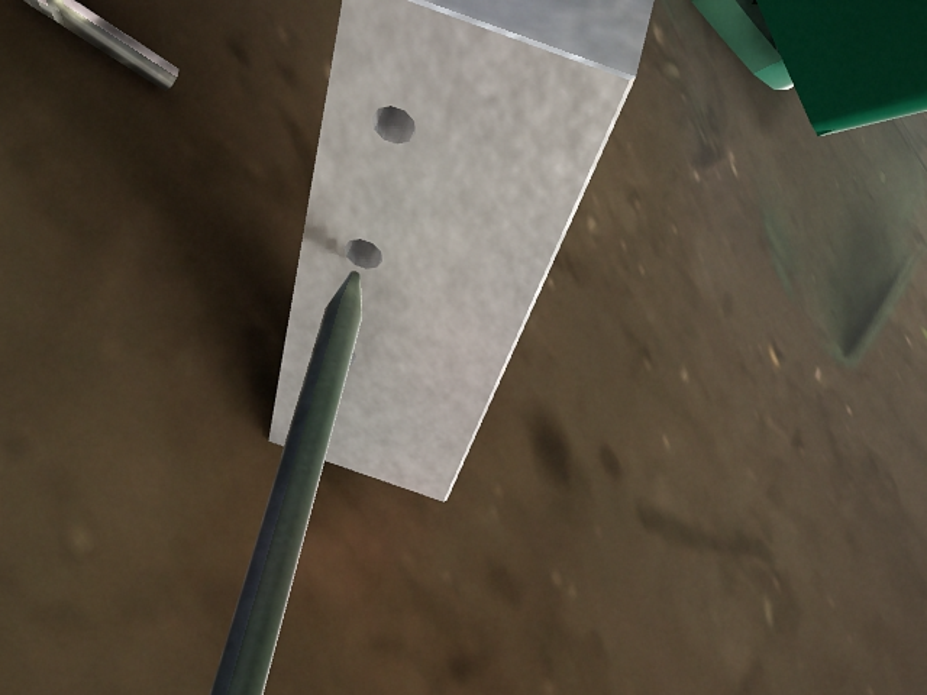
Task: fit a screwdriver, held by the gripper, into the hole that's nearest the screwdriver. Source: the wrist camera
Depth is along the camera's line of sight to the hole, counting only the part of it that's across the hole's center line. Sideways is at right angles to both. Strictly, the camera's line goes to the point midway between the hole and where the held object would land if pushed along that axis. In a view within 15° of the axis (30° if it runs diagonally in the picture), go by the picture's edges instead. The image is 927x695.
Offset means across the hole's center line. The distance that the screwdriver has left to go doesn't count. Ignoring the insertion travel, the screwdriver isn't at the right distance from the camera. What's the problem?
It's too far from the camera.
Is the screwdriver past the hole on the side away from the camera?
Yes
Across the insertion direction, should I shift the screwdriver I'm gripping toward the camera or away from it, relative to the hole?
I should shift it toward the camera.
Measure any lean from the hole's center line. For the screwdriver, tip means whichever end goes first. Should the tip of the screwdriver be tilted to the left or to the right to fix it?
The tip should be tilted to the right.
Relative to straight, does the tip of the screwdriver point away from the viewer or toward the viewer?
away
